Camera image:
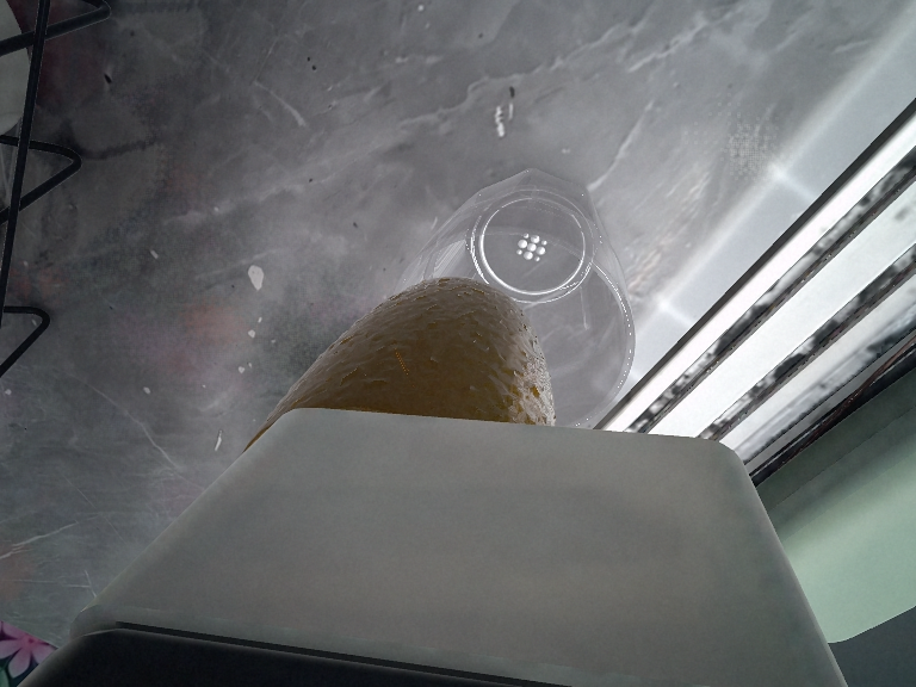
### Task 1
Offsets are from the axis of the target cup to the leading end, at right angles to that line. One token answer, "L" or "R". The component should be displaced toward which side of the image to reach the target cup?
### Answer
R
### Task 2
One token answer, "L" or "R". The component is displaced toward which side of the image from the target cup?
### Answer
L
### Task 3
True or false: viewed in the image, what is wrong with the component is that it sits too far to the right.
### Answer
False
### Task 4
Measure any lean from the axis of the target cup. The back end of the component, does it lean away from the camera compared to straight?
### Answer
Yes
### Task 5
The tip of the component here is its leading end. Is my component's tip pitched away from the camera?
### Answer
No.
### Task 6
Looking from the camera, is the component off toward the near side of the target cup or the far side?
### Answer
Near side
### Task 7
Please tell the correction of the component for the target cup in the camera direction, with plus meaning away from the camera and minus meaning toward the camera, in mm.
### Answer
+1.7 mm
